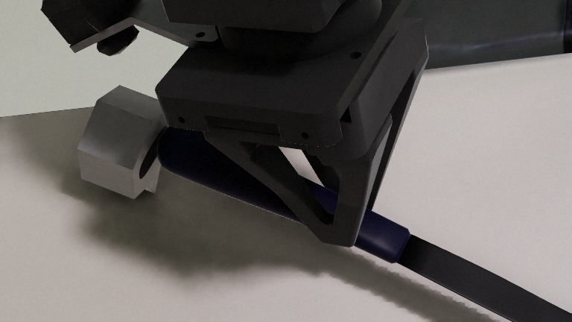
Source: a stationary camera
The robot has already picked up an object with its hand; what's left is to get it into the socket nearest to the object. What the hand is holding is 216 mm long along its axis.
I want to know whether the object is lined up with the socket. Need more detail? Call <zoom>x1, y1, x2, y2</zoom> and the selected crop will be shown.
<zoom>140, 60, 310, 230</zoom>
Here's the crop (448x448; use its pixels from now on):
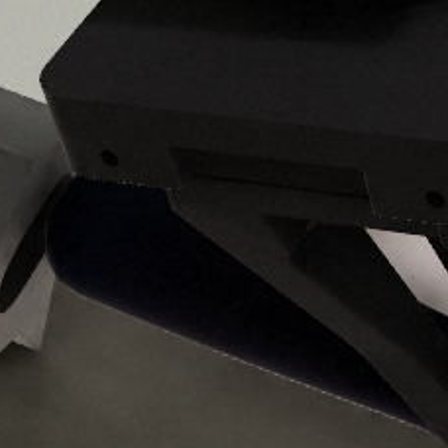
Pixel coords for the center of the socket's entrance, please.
(35, 242)
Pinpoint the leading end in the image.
(59, 202)
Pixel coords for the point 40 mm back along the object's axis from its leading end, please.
(283, 304)
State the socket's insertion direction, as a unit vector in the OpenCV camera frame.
[-0.93, -0.35, 0.14]
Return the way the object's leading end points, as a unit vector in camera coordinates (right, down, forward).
[-0.90, -0.41, 0.14]
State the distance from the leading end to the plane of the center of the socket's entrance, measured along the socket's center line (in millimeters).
1 mm
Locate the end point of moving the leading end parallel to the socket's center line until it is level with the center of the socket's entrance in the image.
(52, 199)
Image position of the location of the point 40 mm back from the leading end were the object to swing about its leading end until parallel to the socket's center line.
(289, 289)
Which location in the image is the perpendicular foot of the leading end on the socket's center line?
(42, 244)
